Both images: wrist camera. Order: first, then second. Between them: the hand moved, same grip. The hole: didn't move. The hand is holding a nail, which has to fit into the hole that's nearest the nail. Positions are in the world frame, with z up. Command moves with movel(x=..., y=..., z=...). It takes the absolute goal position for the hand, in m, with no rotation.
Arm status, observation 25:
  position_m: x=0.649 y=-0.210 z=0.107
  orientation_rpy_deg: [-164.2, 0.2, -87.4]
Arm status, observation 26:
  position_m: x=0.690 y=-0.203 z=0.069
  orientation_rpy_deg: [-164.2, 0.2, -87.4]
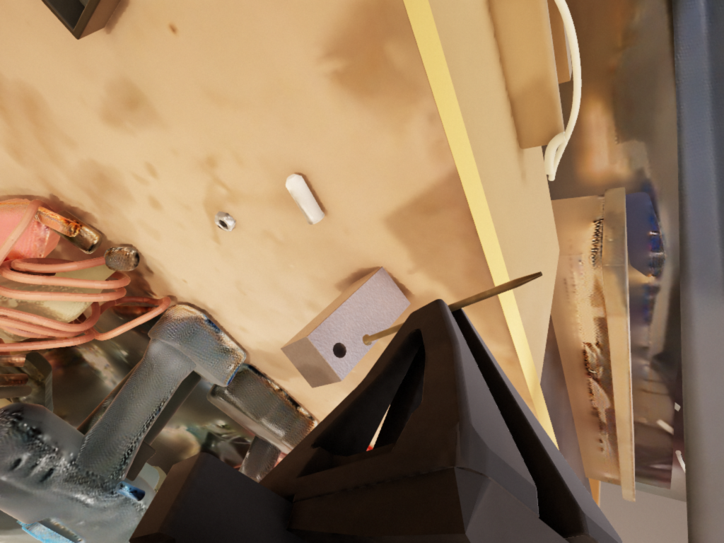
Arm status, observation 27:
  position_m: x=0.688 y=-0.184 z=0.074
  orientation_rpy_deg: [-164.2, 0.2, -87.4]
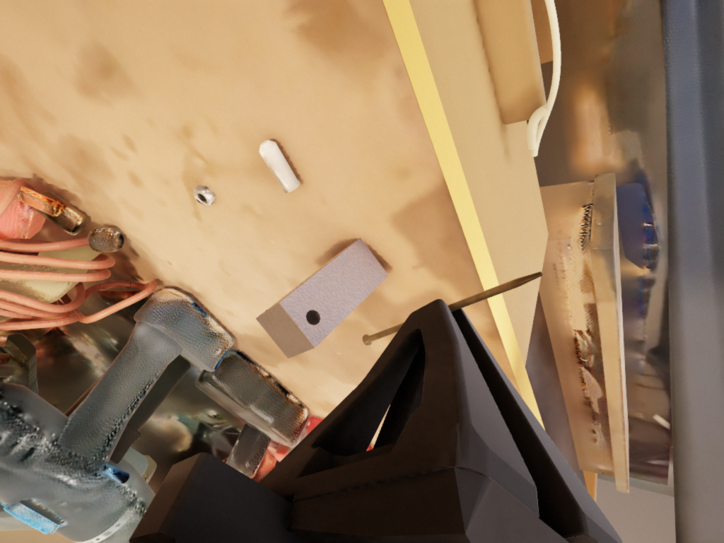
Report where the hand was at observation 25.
x=0.649 y=-0.210 z=0.107

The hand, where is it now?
x=0.688 y=-0.184 z=0.074

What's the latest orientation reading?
[-164.2, 0.2, -87.4]
